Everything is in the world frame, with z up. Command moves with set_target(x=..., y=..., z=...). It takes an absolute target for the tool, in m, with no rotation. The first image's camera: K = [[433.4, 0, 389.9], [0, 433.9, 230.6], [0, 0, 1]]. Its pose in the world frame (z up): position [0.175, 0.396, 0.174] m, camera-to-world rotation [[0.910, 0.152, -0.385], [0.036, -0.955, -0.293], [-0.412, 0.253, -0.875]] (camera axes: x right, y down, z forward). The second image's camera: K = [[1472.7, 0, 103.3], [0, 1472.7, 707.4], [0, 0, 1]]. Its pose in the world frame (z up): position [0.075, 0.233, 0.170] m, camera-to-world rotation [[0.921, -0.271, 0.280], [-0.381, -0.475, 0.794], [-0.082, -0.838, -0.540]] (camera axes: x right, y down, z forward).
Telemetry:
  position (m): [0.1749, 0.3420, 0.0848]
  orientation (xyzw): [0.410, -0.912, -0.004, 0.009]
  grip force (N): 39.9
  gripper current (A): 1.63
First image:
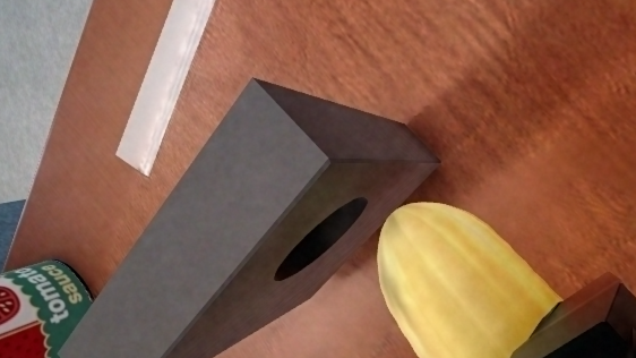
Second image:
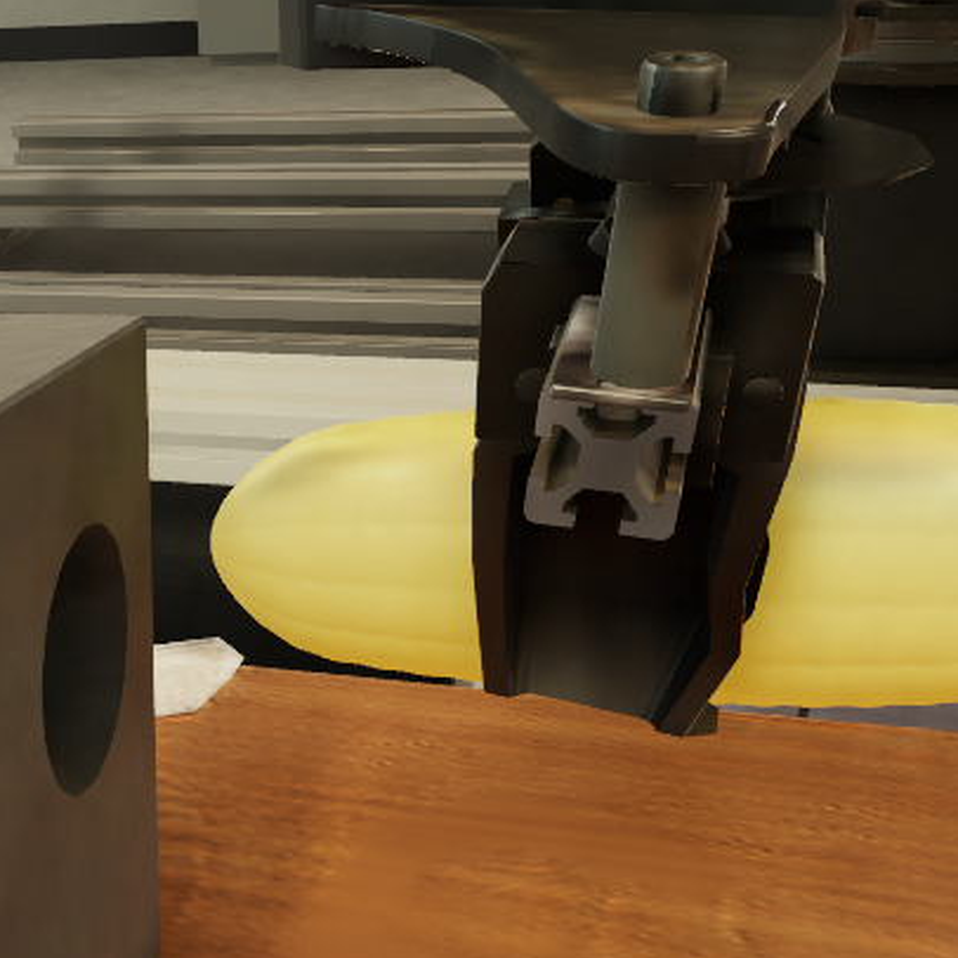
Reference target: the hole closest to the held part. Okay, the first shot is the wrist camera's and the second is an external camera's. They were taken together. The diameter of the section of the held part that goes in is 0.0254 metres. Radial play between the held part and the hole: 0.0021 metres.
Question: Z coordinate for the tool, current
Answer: 0.0848
